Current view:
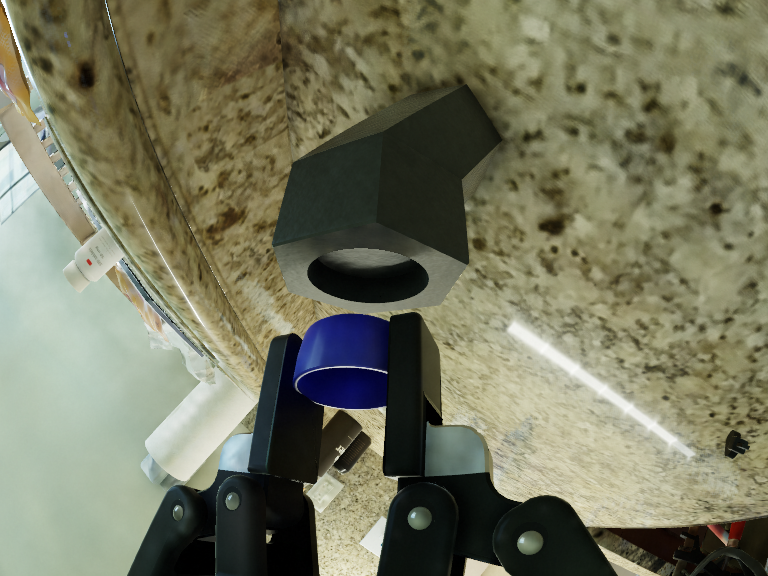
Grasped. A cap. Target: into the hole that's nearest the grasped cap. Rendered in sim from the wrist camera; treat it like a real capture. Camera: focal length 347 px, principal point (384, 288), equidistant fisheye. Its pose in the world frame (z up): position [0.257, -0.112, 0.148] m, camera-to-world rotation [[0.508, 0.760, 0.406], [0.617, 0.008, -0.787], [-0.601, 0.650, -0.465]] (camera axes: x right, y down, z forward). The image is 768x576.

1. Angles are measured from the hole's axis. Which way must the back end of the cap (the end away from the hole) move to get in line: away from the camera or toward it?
Away from the camera
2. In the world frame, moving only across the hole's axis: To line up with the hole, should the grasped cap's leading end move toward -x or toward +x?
+x
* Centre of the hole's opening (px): (367, 280)
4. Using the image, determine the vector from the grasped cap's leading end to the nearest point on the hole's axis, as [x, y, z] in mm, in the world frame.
[0.9, 1.4, -1.1]
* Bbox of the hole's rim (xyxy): [307, 248, 428, 303]
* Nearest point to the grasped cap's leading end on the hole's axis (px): (363, 339)
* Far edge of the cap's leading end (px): (354, 362)
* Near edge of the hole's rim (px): (370, 248)
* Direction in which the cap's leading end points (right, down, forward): [0.02, -0.79, 0.62]
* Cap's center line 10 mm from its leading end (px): (353, 373)
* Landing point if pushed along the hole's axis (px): (360, 280)
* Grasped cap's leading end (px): (355, 339)
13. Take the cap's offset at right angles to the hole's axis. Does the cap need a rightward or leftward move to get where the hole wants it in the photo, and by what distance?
Rightward, 2.0 mm
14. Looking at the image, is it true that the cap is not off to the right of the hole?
Yes
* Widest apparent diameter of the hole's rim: 121 px
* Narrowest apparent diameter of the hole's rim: 54 px
